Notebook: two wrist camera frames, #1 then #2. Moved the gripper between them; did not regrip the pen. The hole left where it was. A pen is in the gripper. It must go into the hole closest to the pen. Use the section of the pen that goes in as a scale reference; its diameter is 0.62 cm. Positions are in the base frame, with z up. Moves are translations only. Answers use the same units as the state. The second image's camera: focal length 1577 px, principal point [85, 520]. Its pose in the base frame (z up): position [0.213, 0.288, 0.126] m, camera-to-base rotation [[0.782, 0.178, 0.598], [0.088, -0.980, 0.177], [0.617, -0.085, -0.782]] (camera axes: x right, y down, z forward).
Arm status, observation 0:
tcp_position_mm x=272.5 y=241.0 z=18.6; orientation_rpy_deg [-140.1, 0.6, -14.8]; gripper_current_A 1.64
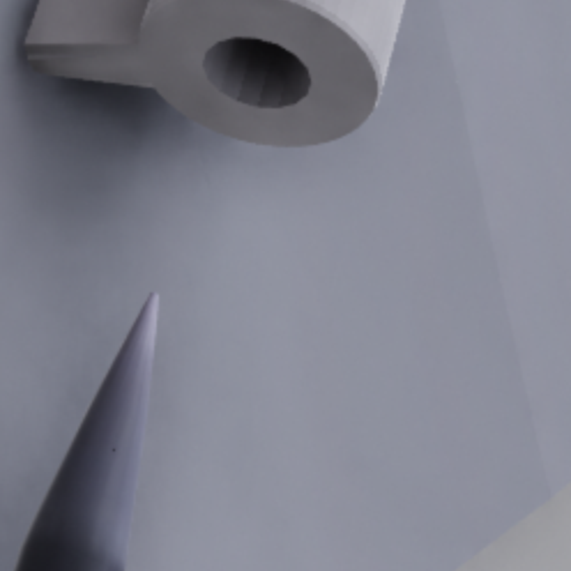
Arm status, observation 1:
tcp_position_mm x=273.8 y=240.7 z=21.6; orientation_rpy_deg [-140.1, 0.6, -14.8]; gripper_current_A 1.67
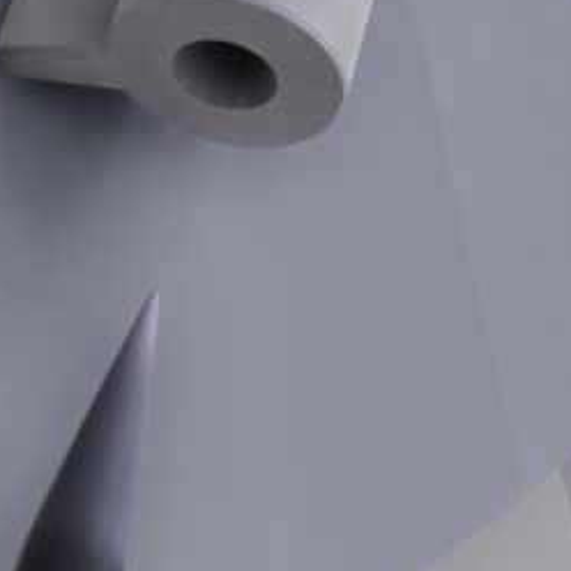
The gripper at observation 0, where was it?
x=272.5 y=241.0 z=18.6

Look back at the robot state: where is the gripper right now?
x=273.8 y=240.7 z=21.6

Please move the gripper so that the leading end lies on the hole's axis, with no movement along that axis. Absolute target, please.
x=272.9 y=240.9 z=23.5

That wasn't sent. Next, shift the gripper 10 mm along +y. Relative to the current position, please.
x=0.0 y=10.0 z=0.0
